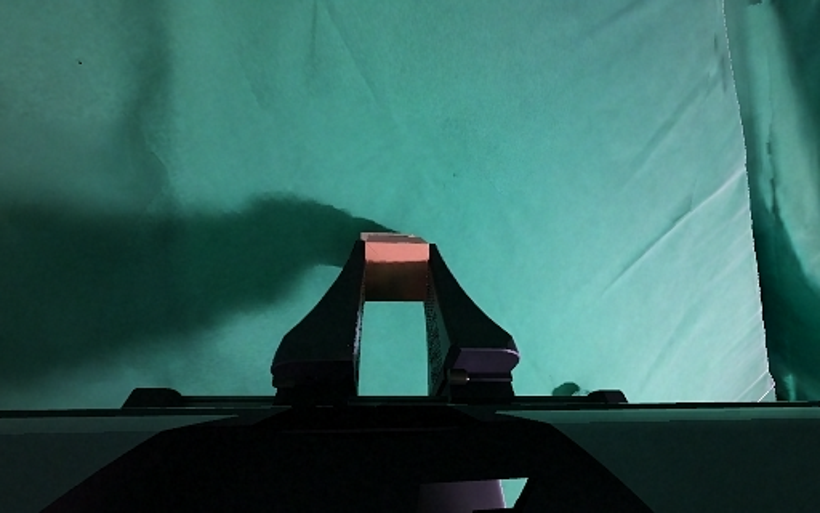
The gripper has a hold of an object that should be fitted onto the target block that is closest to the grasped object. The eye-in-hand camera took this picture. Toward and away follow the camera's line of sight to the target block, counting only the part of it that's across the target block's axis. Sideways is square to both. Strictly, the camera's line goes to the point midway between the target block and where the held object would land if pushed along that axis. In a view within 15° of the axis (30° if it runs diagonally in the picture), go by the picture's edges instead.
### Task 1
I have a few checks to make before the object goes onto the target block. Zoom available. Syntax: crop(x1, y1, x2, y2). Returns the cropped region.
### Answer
crop(320, 180, 490, 350)
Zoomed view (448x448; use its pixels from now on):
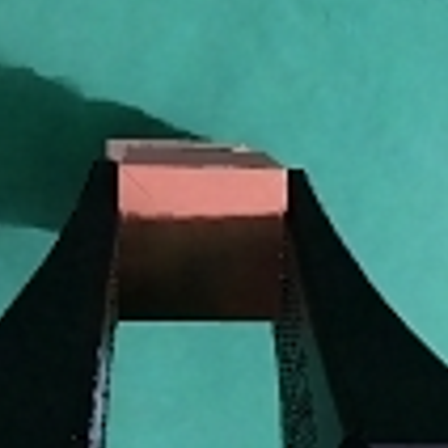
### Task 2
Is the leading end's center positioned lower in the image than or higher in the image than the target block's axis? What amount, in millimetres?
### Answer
0.1 mm higher
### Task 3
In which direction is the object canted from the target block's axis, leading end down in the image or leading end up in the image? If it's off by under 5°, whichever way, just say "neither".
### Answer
up
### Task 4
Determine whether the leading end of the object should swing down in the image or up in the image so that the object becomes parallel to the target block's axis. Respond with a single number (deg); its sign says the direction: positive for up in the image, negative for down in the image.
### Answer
-9
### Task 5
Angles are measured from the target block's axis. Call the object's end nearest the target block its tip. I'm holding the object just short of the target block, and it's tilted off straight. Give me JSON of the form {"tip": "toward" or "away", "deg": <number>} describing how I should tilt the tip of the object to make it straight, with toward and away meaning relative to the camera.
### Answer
{"tip": "toward", "deg": 10}
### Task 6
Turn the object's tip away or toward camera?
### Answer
toward
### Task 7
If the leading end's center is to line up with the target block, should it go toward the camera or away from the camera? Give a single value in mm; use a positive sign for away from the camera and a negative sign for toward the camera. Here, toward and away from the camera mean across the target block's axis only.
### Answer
-0.1
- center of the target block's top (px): (190, 210)
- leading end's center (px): (195, 213)
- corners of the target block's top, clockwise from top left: (125, 144), (255, 148), (249, 270), (122, 275)
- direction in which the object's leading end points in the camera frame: [-0.10, -0.19, 0.98]
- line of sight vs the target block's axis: 17°
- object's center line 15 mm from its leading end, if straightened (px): (214, 224)
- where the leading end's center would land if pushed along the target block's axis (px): (190, 210)
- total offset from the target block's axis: 0.1 mm
